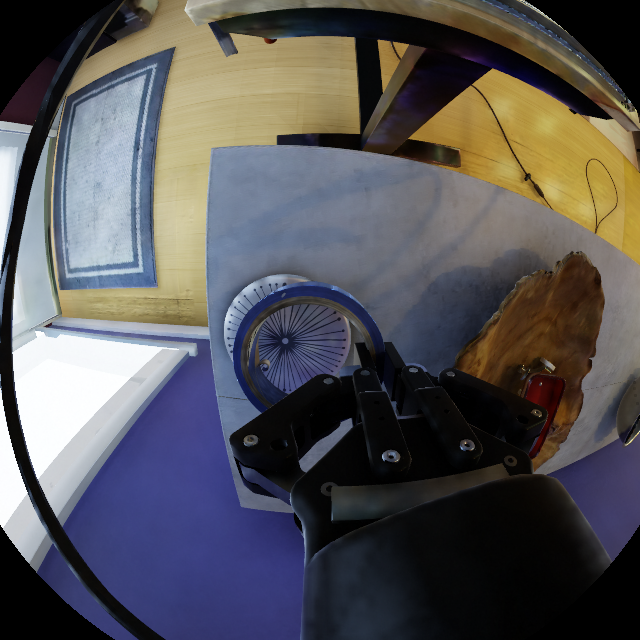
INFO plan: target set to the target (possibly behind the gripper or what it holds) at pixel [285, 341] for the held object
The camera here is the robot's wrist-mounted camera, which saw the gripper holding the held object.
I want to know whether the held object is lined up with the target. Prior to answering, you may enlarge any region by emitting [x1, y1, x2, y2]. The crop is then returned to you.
[140, 140, 440, 440]
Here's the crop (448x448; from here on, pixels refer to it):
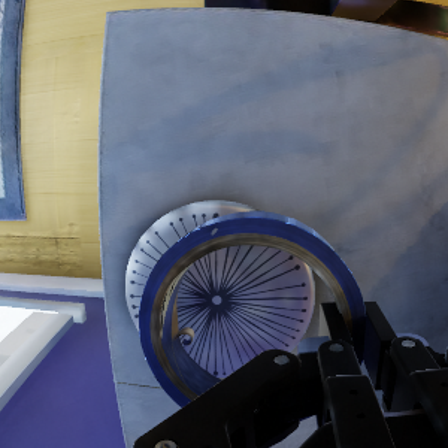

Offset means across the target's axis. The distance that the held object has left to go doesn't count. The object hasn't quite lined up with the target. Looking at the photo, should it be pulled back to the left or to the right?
It should be pulled back to the left.

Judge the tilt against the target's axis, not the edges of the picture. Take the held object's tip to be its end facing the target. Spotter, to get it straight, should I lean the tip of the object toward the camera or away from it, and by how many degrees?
Toward the camera, 5.9°

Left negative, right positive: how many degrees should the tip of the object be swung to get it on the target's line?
-1.8°

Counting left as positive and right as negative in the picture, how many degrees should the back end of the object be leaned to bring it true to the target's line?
-1.8°

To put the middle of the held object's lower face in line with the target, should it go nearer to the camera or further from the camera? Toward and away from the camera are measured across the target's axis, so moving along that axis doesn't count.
further

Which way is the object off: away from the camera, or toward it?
toward

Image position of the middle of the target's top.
(217, 300)

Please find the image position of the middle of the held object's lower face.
(253, 315)

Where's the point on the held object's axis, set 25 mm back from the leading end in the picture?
(251, 337)

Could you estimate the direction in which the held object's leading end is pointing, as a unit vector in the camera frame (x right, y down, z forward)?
[0.00, -0.24, 0.97]

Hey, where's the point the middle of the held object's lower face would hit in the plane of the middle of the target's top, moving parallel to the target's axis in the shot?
(255, 290)

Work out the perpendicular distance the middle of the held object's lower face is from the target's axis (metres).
0.0210 m
